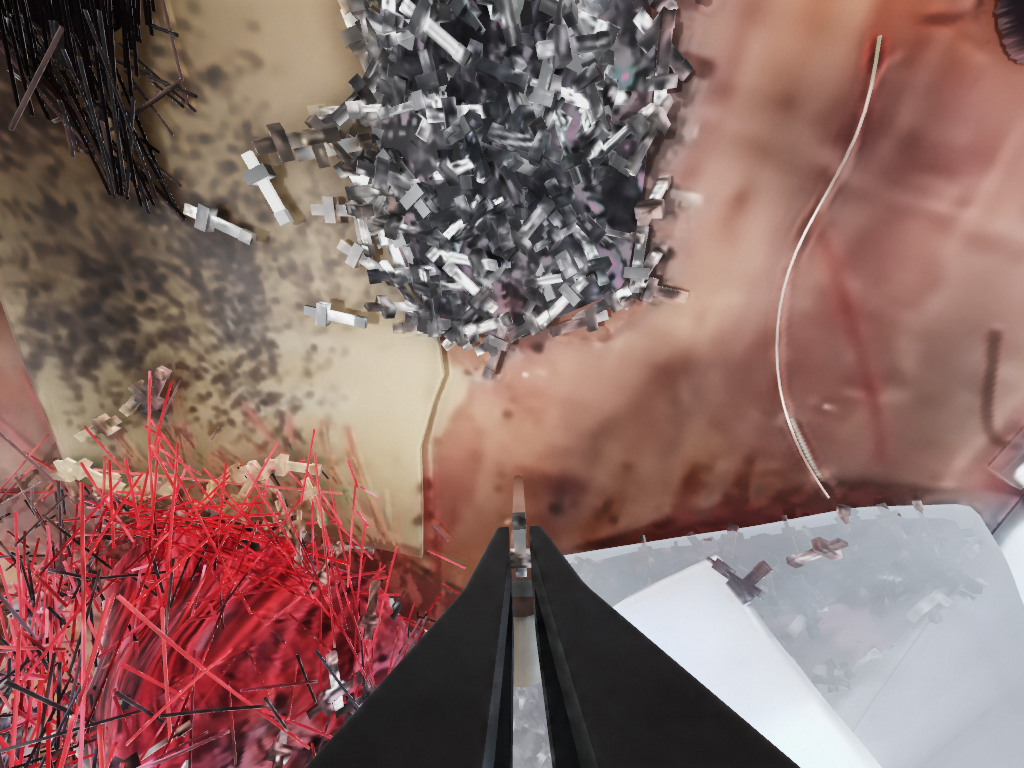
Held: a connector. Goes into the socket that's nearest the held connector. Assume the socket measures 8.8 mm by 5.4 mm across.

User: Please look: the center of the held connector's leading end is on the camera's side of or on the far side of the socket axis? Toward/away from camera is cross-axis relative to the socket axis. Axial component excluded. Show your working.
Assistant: Leading end at (521, 575), socket at (520, 588)
Gap along the axis ≈ 2.2 mm
Pushed straight in, it lands at (521, 581)
Its miss has a component of 7.0 px away from the camera
Scale that way ≈ 3.02 px/mm
Offset = 7.0 / 3.02 = 2.3 mm
Final answer: far side
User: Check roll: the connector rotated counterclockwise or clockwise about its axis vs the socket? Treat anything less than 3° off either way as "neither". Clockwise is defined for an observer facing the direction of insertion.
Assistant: neither
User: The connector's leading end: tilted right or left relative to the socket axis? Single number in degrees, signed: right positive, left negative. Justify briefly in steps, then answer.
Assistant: Leading end at (521, 575)
10 mm back along its center line: (520, 546)
If it were straight, that would be at (520, 546)
The difference has a component of 0.2 px left
At about 3.74 px/mm, that's 0.2 / 3.74 = 0.1 mm
Its back end leans asin(0.1 / 10) = 1° that way, so its leading end points right
Final answer: 1
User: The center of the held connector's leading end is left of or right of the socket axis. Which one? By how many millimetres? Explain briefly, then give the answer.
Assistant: Leading end at (521, 575), socket at (520, 588)
Gap along the axis ≈ 2.2 mm
Pushed straight in, it lands at (521, 581)
Its miss has a component of 1.7 px right
Scale that way ≈ 3.63 px/mm
Offset = 1.7 / 3.63 = 0.5 mm
Final answer: right, 0.5 mm
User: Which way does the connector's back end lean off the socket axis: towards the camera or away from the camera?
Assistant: away
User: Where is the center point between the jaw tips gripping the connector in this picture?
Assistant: (520, 544)
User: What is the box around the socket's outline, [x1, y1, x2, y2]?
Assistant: [503, 579, 536, 597]
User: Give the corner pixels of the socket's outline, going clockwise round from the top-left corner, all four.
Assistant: (504, 580), (535, 579), (536, 596), (503, 597)
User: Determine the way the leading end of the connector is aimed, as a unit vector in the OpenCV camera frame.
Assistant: [0.04, 0.94, 0.34]
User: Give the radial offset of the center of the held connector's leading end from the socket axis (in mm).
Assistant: 2.4 mm
